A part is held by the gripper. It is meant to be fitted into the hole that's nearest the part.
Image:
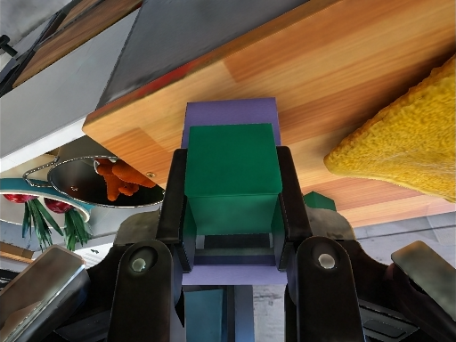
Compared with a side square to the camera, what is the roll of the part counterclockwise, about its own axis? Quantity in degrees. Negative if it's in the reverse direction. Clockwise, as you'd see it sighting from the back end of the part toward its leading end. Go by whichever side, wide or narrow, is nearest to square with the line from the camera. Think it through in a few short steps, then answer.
Across its leading end, its midline runs from (197, 202) to (269, 199)
Square to the camera, that would run from (197, 202) to (269, 199)
So it's rolled about 0°
Final answer: 0

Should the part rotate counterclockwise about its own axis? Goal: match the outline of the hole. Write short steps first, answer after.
Across its leading end, its midline runs from (197, 202) to (269, 199)
Matched to the hole, that would run from (197, 201) to (269, 200)
So it's rolled about 2° counterclockwise
Final answer: No

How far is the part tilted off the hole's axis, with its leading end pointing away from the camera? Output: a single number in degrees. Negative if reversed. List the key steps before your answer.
If it were straight, the part would be seen about 28° from end-on
It's seen about 29° from end-on
Its back end leans 29 - 28 = 1° away from the camera, so its leading end points toward the camera
Final answer: -1

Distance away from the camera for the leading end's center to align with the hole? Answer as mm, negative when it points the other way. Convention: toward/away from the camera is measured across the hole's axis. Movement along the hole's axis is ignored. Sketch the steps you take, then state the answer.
Leading end at (233, 200), hole at (233, 212)
Gap along the axis ≈ 4.2 mm
Pushed straight in, it lands at (234, 205)
Its miss has a component of 7.0 px away from the camera
Scale that way ≈ 2.17 px/mm
Offset = 7.0 / 2.17 = 3.2 mm
Final answer: -3.2
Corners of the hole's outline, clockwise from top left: (200, 183), (267, 180), (273, 247), (195, 248)
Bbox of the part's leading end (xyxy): [196, 170, 273, 236]
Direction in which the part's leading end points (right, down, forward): [0.03, 0.58, 0.81]
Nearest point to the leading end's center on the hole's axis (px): (233, 208)
